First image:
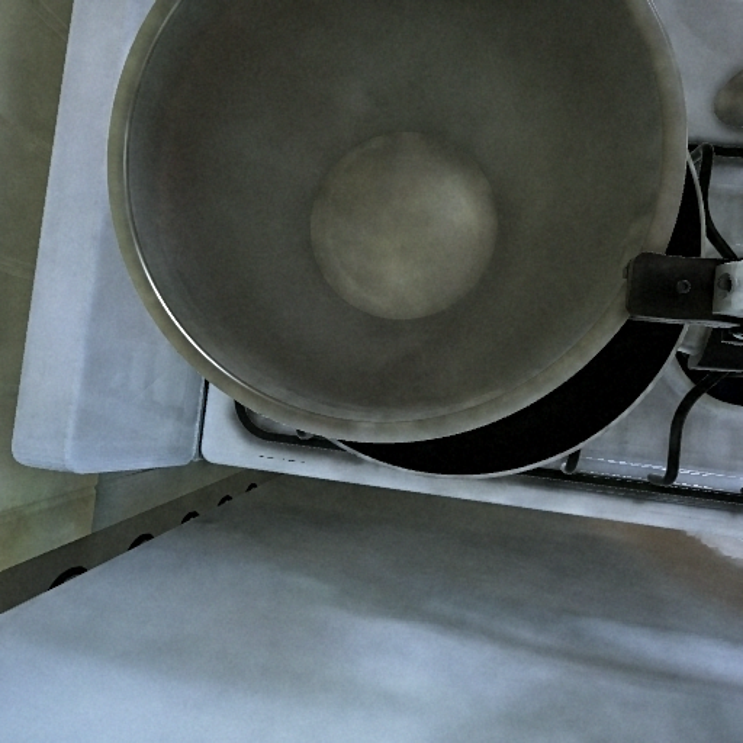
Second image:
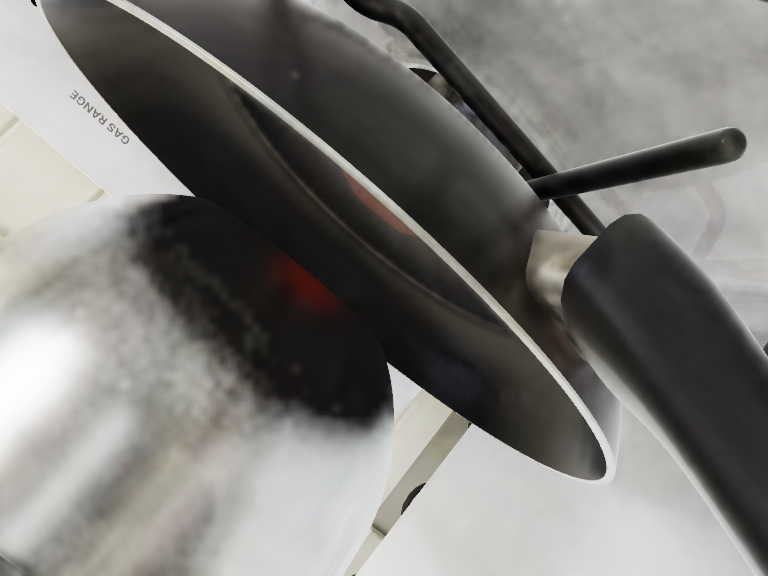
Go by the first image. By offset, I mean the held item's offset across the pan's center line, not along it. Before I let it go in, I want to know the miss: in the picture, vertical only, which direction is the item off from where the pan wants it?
Up

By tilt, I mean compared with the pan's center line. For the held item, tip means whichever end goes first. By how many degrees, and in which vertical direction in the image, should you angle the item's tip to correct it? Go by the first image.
2° down

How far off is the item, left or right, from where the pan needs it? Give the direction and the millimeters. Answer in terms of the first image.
30 mm left
